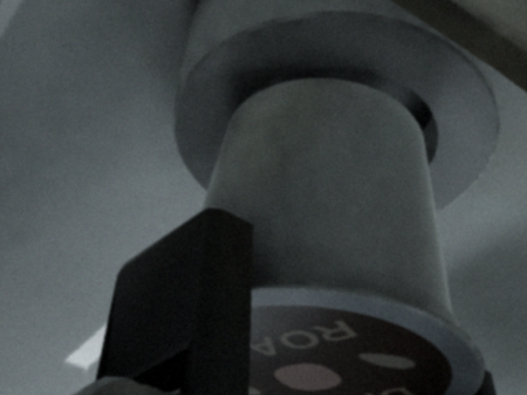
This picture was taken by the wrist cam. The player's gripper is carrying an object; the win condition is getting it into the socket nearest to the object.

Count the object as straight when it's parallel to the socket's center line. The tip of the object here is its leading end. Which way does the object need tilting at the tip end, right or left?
Left
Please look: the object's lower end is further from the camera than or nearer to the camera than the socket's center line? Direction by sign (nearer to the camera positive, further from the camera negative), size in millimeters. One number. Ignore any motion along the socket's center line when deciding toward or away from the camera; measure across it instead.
3
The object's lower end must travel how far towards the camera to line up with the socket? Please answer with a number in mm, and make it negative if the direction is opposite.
-3
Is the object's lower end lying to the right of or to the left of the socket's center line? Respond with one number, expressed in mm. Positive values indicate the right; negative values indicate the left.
-2
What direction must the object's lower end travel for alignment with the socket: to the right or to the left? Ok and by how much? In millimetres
right, 2 mm
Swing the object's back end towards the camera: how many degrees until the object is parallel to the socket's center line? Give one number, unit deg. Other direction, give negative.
2.5
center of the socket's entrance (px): (334, 142)
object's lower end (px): (324, 146)
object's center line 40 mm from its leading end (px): (310, 346)
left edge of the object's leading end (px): (226, 142)
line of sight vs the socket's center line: 47.5 degrees
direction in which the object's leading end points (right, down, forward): [0.07, -0.76, 0.64]
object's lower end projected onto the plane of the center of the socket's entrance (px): (325, 130)
